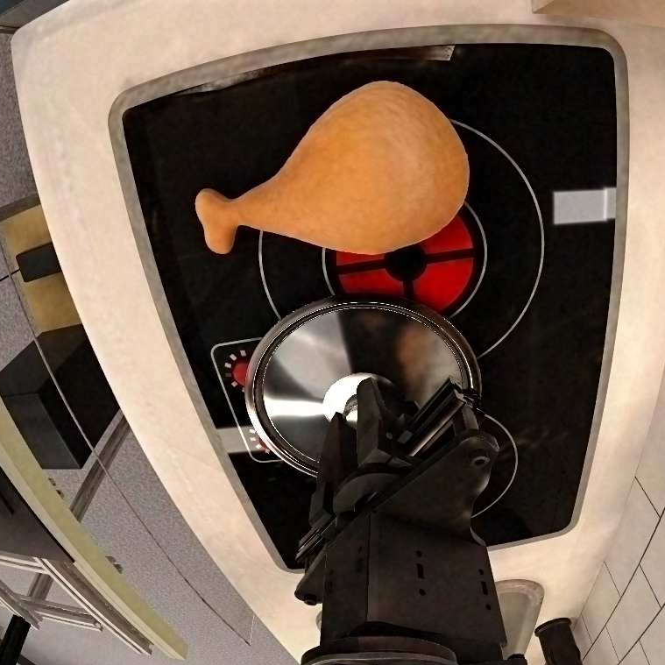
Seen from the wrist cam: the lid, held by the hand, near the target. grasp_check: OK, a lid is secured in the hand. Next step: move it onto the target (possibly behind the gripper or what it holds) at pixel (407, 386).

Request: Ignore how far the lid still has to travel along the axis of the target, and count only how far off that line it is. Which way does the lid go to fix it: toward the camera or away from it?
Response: Toward the camera, 1.4 mm.
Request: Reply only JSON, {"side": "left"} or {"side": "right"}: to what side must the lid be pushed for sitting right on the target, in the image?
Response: {"side": "right"}
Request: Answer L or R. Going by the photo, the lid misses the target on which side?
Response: L
